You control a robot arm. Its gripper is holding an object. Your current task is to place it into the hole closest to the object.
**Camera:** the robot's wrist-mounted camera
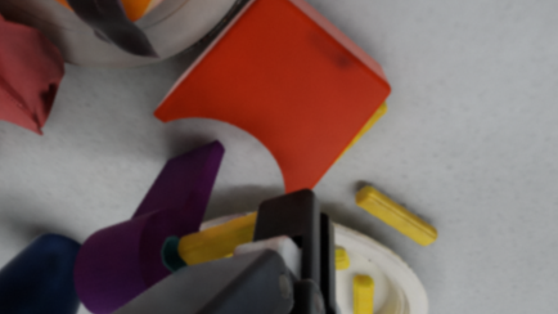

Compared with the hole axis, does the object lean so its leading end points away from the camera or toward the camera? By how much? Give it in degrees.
Toward, 8 deg

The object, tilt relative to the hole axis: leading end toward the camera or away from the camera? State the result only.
Toward

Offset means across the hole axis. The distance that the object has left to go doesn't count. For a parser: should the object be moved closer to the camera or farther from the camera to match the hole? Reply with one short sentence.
It should be moved closer to the camera.

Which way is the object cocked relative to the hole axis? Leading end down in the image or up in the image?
Down

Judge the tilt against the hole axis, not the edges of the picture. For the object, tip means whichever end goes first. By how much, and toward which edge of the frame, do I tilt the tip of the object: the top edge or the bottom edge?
4° toward the top edge

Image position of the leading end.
(184, 252)

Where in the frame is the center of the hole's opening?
(176, 255)

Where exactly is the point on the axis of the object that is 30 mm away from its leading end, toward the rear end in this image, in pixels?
(249, 231)

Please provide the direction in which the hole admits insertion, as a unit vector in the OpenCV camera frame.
[-0.83, 0.31, 0.46]

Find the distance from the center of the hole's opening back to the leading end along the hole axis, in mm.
1.5 mm

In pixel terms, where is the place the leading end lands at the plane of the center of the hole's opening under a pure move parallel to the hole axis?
(182, 253)

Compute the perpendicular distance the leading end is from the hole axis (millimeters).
3.5 mm
